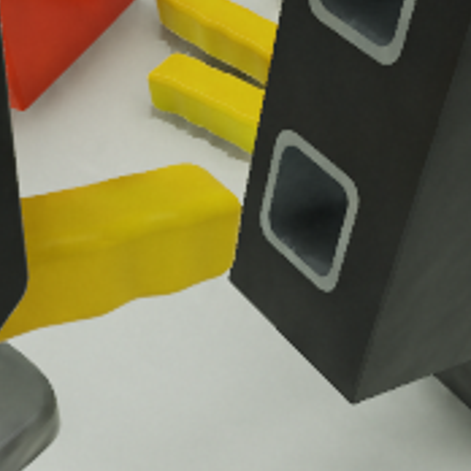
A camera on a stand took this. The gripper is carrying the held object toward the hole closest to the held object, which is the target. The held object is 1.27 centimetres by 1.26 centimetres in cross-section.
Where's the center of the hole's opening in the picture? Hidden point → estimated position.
[306, 211]
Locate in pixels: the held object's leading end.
[221, 216]
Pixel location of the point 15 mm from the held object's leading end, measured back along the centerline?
[120, 241]
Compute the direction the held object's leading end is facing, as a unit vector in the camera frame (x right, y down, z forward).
[0.82, -0.29, 0.49]
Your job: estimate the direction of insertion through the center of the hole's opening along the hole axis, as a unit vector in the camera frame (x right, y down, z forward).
[0.82, -0.29, 0.49]
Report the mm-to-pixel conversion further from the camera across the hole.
4.2
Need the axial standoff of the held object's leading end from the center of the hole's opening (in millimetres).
20.1
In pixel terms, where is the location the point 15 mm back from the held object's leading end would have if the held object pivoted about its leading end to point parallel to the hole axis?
[120, 241]
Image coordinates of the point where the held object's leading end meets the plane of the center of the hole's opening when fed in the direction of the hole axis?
[340, 186]
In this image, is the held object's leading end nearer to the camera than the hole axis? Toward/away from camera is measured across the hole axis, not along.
yes
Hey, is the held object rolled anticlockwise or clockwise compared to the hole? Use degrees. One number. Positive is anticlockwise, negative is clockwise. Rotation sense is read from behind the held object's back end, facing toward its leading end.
3
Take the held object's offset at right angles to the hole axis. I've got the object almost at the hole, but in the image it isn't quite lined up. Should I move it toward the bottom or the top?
bottom
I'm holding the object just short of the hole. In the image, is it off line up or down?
up
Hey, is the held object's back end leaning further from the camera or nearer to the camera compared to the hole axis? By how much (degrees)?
0°
